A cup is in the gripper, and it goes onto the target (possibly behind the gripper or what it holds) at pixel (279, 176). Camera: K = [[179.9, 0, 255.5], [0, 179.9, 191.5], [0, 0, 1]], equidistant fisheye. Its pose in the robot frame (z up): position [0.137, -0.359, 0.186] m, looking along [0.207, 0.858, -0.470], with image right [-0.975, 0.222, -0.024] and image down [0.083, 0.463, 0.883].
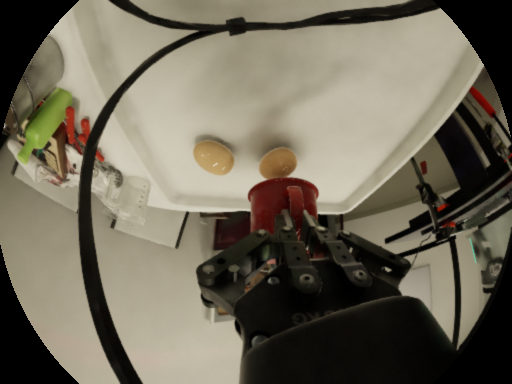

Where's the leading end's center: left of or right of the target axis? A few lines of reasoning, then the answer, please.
Leading end at (283, 195), target at (279, 176)
Gap along the axis ≈ 30.9 mm
Pushed straight on, it lands at (281, 175)
Its miss has a component of 2.2 px right
Scale that way ≈ 0.72 px/mm
Offset = 2.2 / 0.72 = 3.1 mm
=> Right
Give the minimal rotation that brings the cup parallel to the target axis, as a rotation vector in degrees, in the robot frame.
[-1, 0, 0]
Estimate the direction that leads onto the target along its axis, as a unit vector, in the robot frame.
[0.00, 0.00, -1.00]
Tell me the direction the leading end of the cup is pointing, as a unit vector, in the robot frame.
[0.00, 0.01, -1.00]
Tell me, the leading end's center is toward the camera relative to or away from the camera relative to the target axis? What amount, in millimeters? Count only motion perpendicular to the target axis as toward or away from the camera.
Unclear from this view: probably between 10.0 mm toward and 1.0 mm away. I'd look again from closer, or from another side.
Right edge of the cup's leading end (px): (317, 193)
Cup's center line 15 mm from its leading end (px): (283, 205)
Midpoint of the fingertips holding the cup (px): (292, 218)
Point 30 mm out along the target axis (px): (280, 195)
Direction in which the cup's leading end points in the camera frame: [0.02, -0.88, 0.48]
